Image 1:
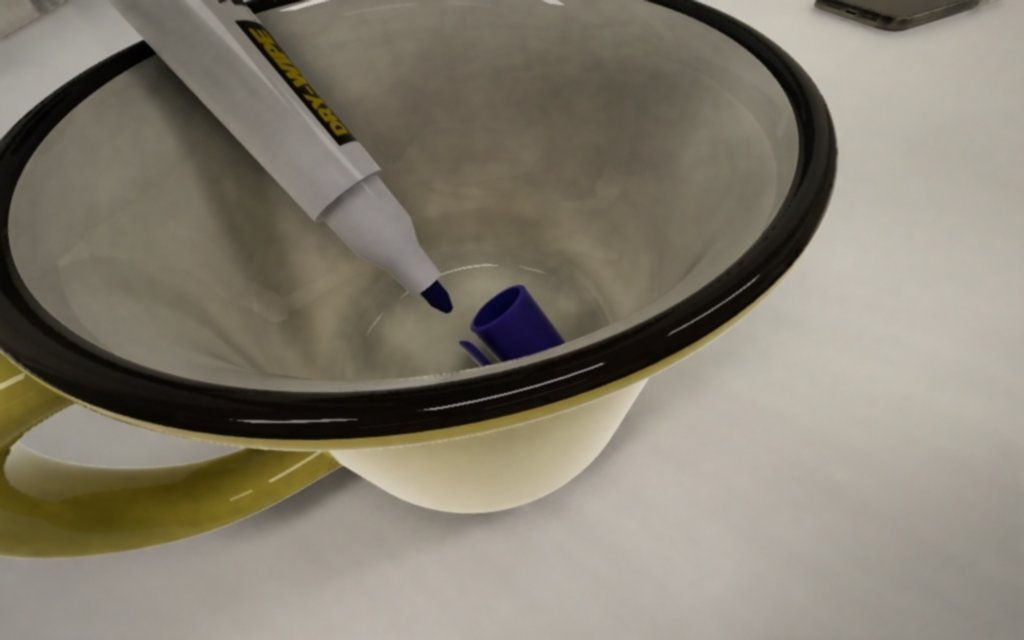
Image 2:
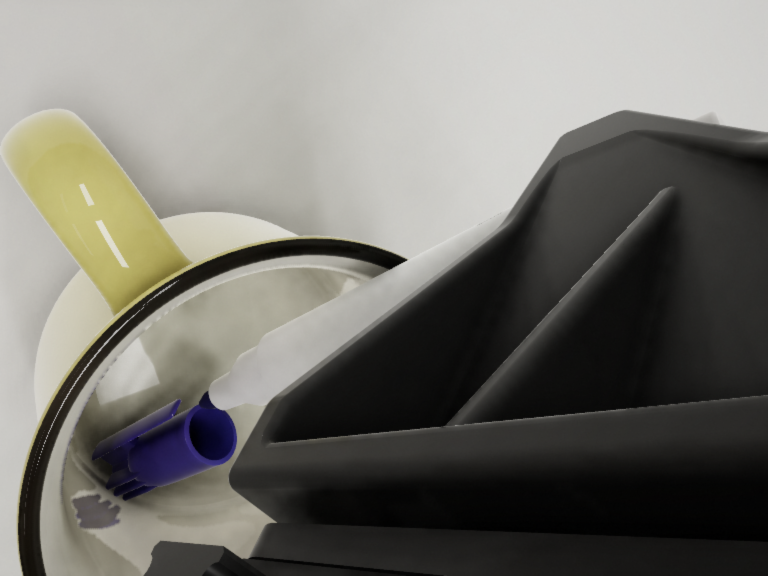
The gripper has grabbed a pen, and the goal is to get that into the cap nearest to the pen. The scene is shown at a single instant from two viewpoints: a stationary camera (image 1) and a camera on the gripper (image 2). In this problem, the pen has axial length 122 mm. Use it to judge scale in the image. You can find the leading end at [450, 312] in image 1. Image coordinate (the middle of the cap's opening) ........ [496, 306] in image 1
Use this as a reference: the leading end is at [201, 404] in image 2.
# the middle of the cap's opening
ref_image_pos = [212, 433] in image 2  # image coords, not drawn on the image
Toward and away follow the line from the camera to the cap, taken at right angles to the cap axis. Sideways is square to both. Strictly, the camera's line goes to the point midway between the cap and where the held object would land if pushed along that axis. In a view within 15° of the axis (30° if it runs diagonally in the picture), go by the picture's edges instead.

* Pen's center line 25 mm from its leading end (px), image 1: [363, 212]
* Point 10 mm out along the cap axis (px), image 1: [468, 272]
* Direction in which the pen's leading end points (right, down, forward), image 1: [0.58, 0.73, 0.36]
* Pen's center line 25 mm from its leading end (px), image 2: [273, 370]
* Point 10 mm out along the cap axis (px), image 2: [238, 421]
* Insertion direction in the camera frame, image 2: [-0.75, 0.39, 0.54]
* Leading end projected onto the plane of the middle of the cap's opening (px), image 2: [184, 413]
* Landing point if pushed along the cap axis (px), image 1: [470, 334]
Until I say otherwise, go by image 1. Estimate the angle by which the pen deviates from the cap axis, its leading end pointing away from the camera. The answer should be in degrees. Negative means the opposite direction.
-1
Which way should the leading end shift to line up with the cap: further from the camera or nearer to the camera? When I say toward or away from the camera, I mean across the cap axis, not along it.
Further
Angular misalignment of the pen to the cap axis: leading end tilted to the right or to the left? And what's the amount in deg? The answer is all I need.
0°
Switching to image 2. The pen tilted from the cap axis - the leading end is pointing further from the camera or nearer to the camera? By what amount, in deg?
Nearer, 1°
